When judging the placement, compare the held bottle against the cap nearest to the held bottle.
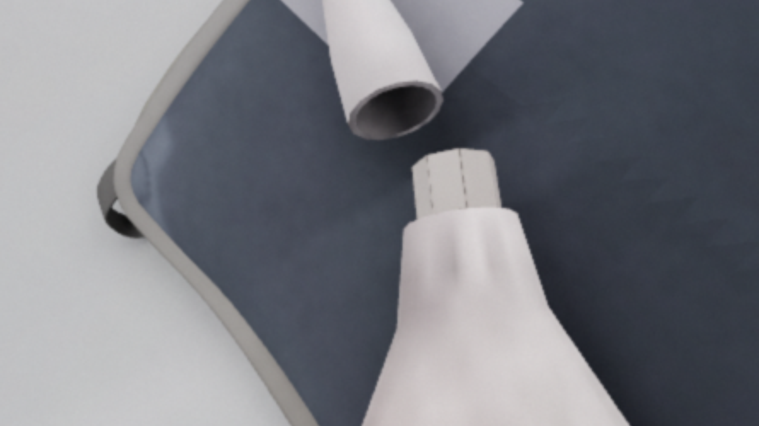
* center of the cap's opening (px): x=396, y=112
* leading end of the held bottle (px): x=453, y=164
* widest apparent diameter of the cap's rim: 84 px
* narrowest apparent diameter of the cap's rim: 44 px
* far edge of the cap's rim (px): x=405, y=131
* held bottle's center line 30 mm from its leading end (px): x=482, y=388
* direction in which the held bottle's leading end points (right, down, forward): [-0.14, -0.93, 0.33]
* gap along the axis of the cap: 13.8 mm
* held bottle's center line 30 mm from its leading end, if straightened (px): x=540, y=372
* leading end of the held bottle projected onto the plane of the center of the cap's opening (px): x=422, y=88
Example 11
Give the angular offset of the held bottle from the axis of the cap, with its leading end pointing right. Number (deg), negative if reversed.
14.2
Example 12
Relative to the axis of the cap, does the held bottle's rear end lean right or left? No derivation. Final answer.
left
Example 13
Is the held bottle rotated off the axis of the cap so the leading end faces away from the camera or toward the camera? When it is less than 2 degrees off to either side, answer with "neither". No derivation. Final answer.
toward
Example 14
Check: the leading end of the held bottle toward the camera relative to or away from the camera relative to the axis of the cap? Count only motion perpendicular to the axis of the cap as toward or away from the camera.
toward
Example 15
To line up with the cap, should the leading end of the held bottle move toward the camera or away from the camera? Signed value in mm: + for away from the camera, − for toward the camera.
3.9
